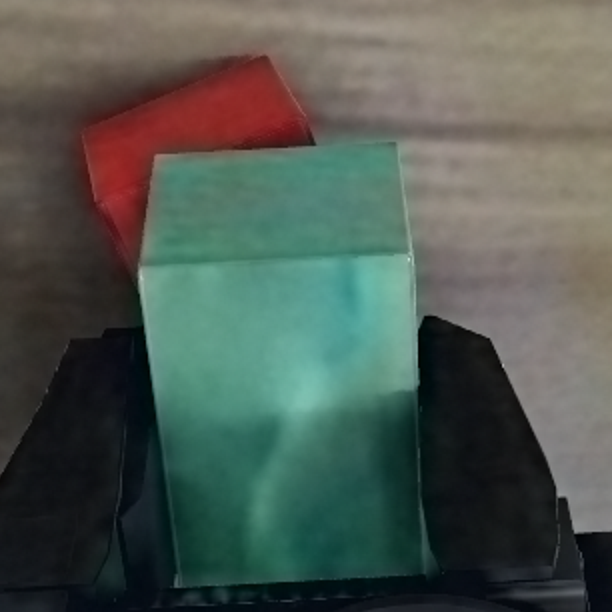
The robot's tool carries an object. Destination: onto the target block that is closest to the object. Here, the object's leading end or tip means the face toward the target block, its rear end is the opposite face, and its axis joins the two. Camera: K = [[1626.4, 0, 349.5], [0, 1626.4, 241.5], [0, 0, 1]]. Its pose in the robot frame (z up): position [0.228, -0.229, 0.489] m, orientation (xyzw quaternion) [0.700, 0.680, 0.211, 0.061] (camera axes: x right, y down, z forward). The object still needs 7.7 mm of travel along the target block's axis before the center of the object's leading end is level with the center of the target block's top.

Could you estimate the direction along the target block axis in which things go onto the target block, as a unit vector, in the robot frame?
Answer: [0.00, 0.00, -1.00]

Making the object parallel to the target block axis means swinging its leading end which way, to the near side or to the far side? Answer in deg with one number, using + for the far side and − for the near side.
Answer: 2.5
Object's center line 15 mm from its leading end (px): x=293, y=415
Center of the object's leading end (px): x=292, y=350
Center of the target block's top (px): x=282, y=345

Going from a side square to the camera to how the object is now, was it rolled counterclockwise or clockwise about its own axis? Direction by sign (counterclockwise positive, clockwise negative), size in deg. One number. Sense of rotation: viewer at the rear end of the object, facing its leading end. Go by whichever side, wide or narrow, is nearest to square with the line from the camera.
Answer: 3.6
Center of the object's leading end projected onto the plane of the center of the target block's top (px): x=282, y=326

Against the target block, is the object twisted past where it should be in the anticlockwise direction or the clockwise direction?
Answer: clockwise

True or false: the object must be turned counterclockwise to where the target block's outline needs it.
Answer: True

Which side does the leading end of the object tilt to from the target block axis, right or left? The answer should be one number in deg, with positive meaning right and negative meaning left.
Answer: 11.6

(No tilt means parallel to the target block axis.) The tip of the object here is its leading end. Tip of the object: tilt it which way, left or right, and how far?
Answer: 11.6° to the left

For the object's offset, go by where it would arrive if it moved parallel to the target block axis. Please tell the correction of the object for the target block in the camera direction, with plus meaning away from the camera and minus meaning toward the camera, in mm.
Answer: +2.7 mm
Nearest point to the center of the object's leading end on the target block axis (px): x=292, y=370
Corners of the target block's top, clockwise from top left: x=92, y=202, x=305, y=111, x=450, y=471, x=261, y=555
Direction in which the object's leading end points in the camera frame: [-0.03, -0.48, 0.88]

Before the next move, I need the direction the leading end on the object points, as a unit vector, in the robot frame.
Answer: [-0.11, 0.17, -0.98]
